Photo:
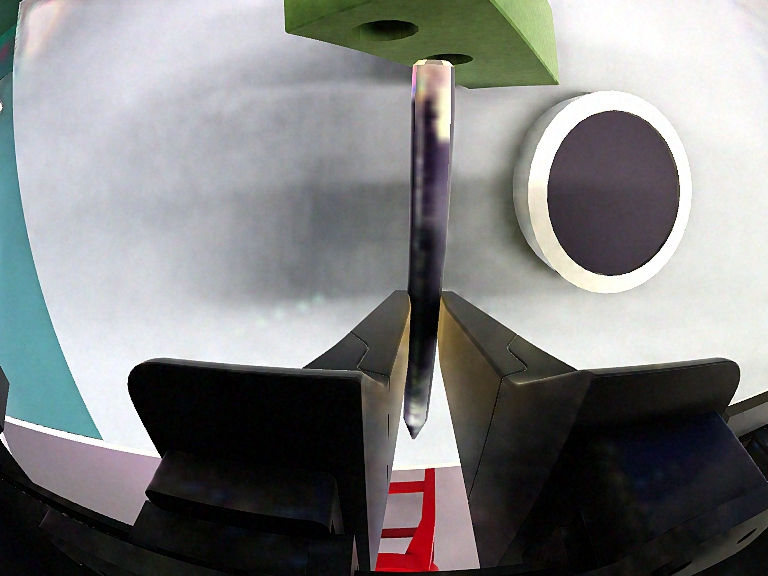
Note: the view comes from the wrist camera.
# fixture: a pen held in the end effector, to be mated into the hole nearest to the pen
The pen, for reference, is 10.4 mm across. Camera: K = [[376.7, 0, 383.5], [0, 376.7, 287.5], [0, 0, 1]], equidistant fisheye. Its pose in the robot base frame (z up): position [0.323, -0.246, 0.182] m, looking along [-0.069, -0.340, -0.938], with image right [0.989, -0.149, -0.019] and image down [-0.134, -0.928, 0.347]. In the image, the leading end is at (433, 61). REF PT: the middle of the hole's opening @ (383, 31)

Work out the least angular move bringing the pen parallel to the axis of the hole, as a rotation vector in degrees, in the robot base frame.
[-8, 1, 4]
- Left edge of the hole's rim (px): (349, 35)
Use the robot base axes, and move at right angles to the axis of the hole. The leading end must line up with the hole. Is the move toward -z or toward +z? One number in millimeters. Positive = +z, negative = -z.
-0.9
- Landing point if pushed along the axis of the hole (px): (431, 28)
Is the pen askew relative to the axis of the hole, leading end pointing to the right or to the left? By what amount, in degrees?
5° right
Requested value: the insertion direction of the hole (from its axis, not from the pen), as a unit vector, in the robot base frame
[0.08, 1.00, 0.00]
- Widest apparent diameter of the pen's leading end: 42 px
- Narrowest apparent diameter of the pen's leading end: 4 px
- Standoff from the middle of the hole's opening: 8.4 mm
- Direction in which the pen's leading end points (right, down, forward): [0.00, -0.88, -0.47]
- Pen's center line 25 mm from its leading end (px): (430, 165)
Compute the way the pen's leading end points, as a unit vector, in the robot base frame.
[0.15, 0.98, 0.14]
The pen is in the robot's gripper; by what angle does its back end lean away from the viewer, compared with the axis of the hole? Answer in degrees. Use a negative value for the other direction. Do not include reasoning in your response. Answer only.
8
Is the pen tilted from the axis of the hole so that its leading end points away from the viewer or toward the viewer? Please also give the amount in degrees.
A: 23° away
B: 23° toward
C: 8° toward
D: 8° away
C
